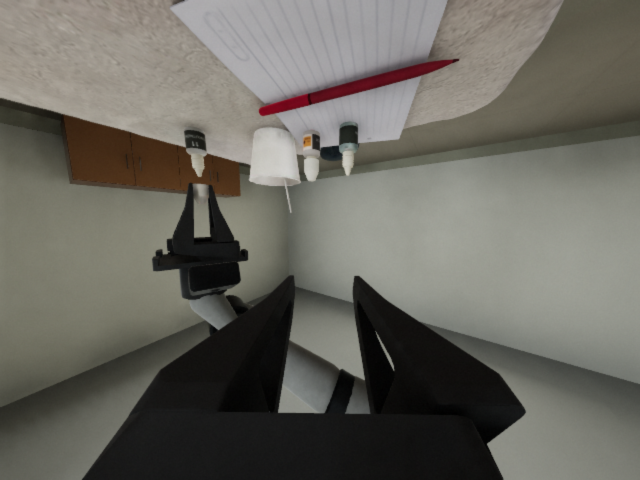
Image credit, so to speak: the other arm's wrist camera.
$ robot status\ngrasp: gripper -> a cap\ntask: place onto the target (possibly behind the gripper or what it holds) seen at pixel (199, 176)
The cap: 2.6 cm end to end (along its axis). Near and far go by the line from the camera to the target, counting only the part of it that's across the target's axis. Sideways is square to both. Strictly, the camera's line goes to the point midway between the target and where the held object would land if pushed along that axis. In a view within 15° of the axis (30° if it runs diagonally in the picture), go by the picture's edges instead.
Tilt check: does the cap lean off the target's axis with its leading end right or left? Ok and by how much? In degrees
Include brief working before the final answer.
Leading end at (199, 184)
20 mm back along its center line: (201, 200)
If it were straight, that would be at (201, 200)
The difference has a component of 0.3 px right
At about 0.89 px/mm, that's 0.3 / 0.89 = 0.3 mm
Its back end leans asin(0.3 / 20) = 1° that way, so its leading end points left
So: 1° left
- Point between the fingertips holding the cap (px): (200, 183)
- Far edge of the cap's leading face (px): (200, 185)
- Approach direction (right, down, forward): [0.00, -0.99, -0.12]
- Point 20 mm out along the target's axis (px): (200, 192)
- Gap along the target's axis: 9.8 mm
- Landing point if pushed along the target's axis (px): (199, 176)
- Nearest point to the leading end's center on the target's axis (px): (200, 184)
